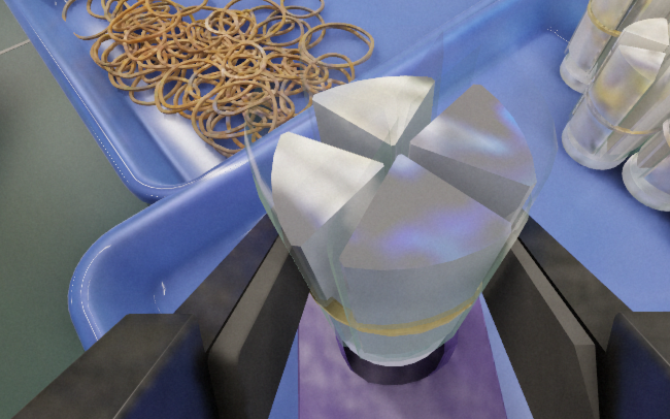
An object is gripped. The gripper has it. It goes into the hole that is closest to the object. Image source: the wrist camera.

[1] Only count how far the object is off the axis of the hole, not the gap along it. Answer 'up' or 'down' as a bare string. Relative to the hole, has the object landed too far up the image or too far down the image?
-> up
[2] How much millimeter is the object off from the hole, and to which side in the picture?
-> 1.2 mm to the left
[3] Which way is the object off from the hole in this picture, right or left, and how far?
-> Left, 1.2 mm
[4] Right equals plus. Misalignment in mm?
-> -1.2 mm
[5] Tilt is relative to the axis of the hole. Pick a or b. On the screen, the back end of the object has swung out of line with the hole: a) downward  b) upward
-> b
